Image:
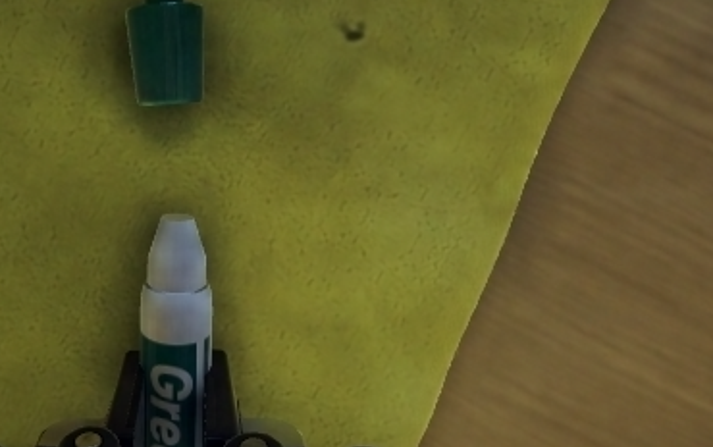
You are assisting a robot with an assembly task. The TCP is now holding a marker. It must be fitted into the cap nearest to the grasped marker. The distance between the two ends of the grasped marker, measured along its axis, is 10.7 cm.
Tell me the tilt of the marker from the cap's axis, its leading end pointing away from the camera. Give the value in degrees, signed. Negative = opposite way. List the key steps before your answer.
Leading end at (177, 217)
50 mm back along its center line: (175, 414)
If it were straight, that would be at (189, 414)
The difference has a component of 1.1 px away from the camera
At about 2.46 px/mm, that's 1.1 / 2.46 = 0.4 mm
Its rear end leans asin(0.4 / 50) = 0° that way
Answer: 0

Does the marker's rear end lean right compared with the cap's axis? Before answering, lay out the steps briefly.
Leading end at (177, 217)
50 mm back along its center line: (175, 414)
If it were straight, that would be at (189, 414)
The difference has a component of 14.6 px left
At about 3.99 px/mm, that's 14.6 / 3.99 = 3.7 mm
Its rear end leans asin(3.7 / 50) = 4° that way, so its leading end points right
Answer: No

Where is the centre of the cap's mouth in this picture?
(170, 103)

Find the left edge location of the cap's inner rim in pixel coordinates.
(140, 105)

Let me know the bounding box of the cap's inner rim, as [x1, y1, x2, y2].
[140, 101, 200, 105]

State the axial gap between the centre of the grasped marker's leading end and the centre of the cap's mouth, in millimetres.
28.1

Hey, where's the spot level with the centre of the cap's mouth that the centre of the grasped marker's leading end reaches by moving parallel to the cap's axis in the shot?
(170, 103)

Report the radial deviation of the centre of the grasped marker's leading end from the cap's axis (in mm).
0.1
